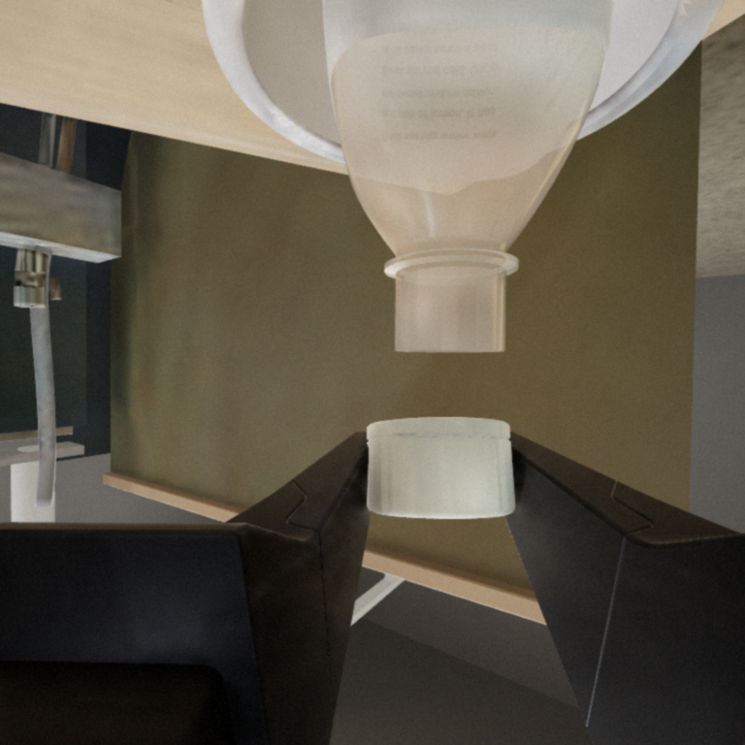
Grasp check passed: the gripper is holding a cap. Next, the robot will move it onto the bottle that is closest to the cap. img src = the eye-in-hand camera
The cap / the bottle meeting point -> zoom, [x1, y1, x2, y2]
[320, 300, 570, 550]
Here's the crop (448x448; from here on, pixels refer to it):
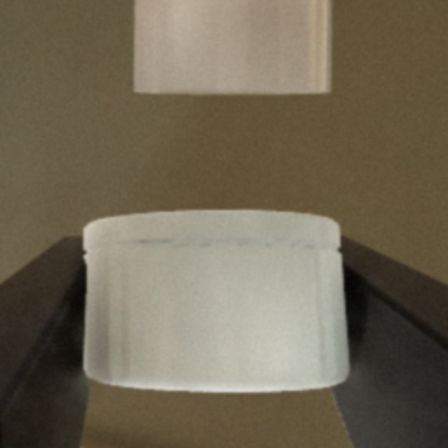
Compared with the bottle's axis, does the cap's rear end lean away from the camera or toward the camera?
Toward
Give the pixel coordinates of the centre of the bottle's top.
(230,92)
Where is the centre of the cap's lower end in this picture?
(208,225)
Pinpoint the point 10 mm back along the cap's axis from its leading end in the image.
(210,304)
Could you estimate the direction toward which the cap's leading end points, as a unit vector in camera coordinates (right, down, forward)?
[0.00, -0.97, 0.23]
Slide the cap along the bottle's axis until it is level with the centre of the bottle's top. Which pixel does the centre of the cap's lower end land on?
(210,92)
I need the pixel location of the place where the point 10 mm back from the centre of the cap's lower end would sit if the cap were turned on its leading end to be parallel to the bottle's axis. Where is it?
(207,302)
